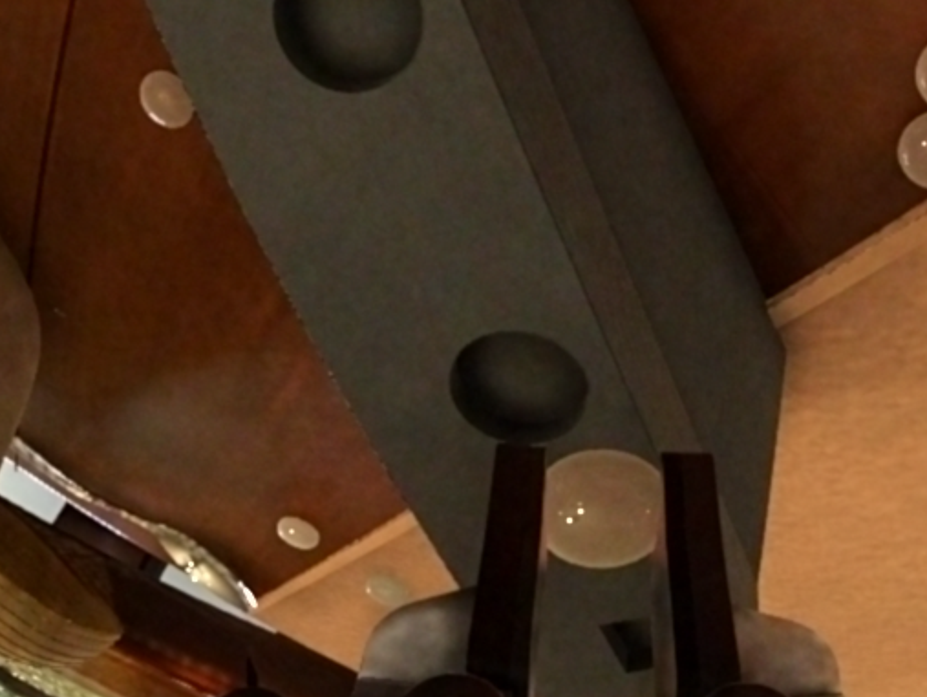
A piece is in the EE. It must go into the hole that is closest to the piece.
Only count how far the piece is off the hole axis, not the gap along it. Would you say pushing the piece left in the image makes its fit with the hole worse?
No
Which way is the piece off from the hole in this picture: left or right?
right
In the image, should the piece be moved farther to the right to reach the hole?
No
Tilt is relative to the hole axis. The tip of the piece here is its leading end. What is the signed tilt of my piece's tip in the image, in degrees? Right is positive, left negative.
-4°
